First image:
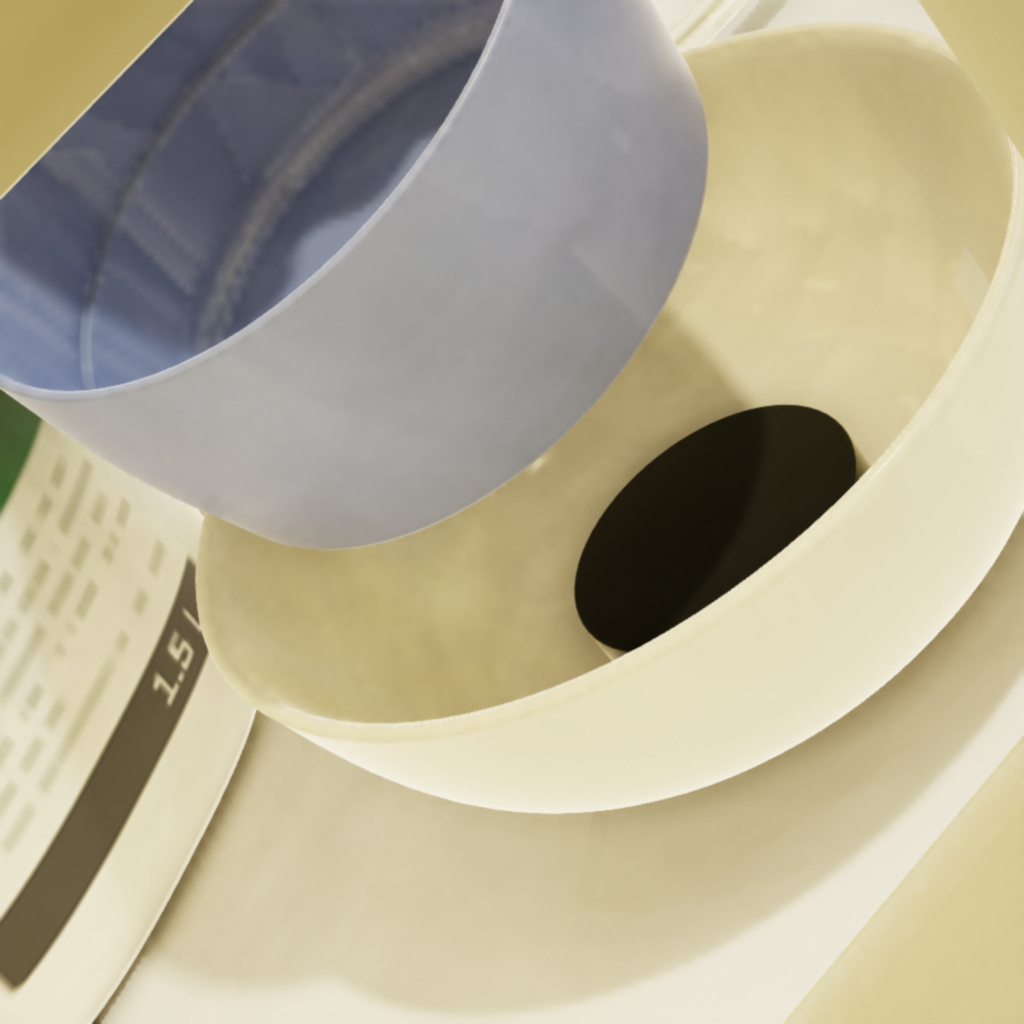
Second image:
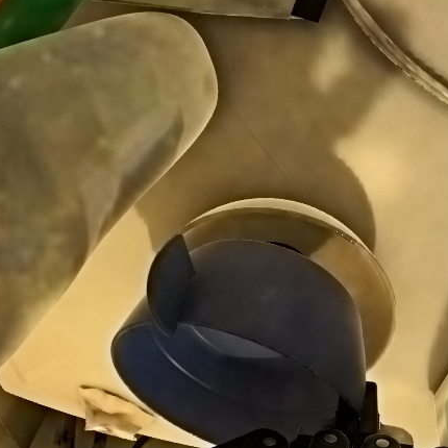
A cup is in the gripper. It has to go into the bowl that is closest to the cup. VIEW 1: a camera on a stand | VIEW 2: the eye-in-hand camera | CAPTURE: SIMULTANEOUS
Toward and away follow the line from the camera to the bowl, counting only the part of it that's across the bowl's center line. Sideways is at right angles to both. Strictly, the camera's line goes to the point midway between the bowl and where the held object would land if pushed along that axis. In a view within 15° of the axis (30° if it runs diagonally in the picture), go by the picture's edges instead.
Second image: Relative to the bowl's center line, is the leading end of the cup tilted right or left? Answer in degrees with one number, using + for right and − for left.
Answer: +8.8
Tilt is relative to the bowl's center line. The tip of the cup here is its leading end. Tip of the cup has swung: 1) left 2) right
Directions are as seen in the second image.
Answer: 2
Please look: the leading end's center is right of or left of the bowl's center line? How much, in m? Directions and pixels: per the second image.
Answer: 0.003 m left
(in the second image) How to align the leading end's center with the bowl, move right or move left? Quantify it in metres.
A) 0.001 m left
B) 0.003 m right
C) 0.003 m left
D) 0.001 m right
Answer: B
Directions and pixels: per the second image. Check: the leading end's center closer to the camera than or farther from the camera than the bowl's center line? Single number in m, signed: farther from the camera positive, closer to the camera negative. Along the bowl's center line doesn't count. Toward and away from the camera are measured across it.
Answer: -0.021
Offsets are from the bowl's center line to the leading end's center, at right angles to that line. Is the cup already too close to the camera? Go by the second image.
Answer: Yes
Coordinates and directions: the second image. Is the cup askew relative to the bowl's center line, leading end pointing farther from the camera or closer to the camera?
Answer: closer
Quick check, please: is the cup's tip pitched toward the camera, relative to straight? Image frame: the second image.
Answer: Yes
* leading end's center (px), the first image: (446, 277)
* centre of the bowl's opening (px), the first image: (589, 360)
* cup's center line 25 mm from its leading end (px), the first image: (343, 181)
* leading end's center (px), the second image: (263, 314)
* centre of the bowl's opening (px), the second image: (268, 323)
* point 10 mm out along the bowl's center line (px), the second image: (266, 337)
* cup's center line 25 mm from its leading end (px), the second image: (247, 355)
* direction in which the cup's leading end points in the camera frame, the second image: [0.23, -0.64, 0.73]
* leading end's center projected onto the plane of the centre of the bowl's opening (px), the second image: (266, 294)
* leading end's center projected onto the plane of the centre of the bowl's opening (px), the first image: (502, 346)
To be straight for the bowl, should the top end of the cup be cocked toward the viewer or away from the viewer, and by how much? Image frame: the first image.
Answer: Away from the viewer, 9.1°
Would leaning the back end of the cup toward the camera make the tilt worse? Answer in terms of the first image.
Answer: Yes
